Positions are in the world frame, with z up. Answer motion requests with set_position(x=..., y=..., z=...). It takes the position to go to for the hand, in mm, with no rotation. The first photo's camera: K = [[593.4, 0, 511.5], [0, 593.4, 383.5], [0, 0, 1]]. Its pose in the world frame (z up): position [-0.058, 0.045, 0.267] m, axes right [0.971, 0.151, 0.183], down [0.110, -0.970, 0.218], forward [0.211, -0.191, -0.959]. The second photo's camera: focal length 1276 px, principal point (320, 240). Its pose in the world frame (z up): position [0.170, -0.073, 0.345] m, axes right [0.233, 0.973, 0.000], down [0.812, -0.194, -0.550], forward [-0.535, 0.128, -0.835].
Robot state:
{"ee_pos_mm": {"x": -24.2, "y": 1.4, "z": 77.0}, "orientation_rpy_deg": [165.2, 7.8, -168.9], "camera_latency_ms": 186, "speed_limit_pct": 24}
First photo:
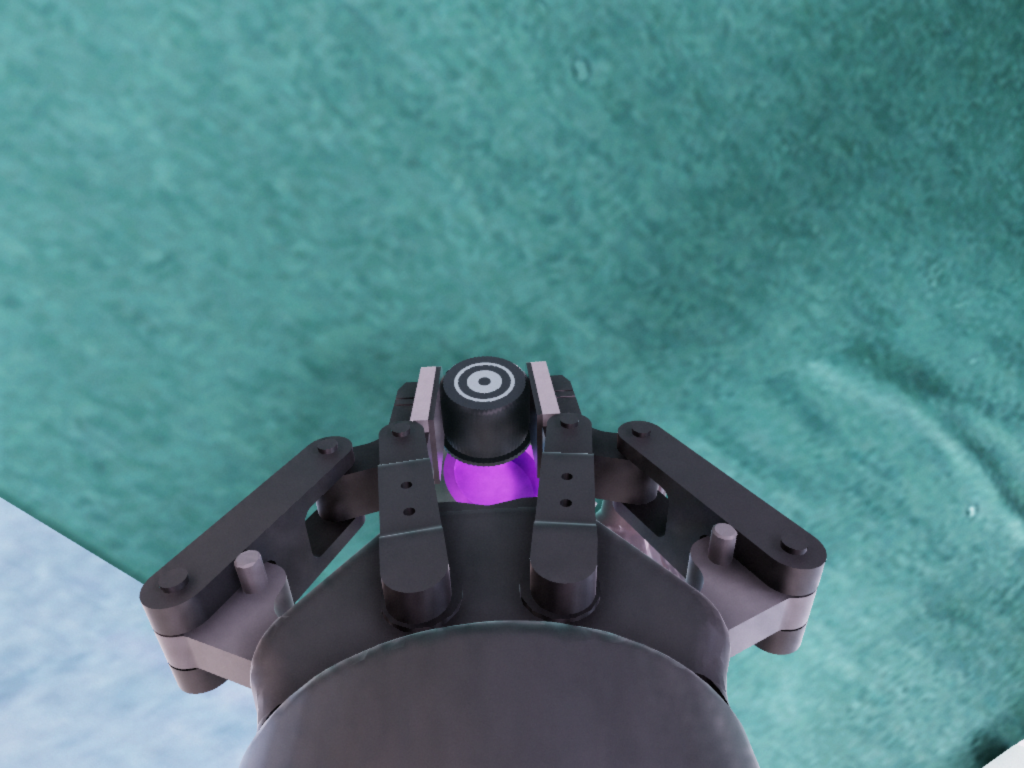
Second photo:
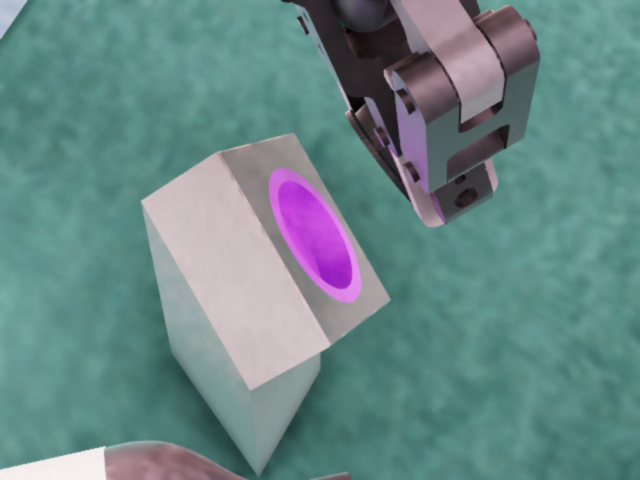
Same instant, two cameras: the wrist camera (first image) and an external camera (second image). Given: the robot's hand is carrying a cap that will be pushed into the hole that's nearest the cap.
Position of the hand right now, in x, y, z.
{"x": -24.2, "y": 1.4, "z": 77.0}
